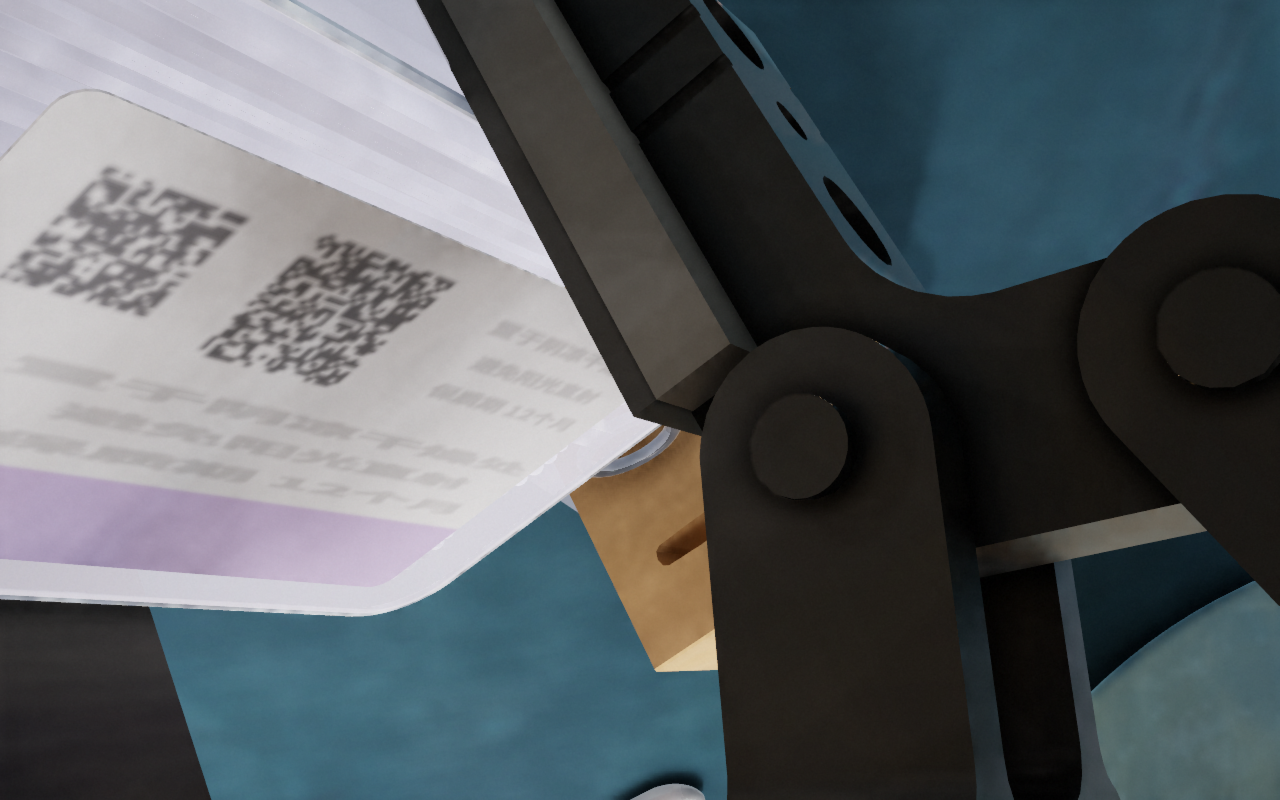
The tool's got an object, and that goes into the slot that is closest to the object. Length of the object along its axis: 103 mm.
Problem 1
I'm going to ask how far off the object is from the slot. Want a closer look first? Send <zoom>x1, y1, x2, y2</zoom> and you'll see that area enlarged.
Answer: <zoom>400, 260, 850, 710</zoom>
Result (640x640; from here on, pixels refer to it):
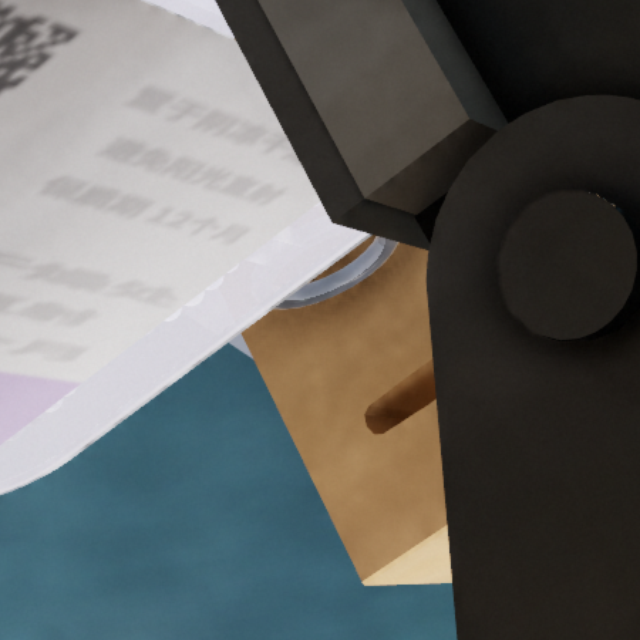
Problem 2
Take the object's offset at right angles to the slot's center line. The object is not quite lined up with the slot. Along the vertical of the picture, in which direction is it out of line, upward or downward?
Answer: Upward
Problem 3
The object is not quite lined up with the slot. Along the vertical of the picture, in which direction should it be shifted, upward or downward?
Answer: Downward
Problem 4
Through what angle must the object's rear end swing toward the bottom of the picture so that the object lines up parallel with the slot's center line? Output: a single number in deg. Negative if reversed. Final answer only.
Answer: 0.9
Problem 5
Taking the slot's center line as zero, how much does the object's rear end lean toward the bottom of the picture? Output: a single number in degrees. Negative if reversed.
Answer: -0.9
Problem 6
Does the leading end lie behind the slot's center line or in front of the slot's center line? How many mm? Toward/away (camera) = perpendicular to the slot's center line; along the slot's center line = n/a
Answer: behind, 6.7 mm
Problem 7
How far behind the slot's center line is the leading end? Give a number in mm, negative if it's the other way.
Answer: 6.7
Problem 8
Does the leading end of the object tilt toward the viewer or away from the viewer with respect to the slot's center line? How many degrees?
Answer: toward, 0.4°
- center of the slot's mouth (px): (431, 381)
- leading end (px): (366, 270)
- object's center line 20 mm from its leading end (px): (226, 231)
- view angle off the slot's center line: 28.4°
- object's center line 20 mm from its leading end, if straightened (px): (226, 235)
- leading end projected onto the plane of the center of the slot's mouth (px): (378, 272)
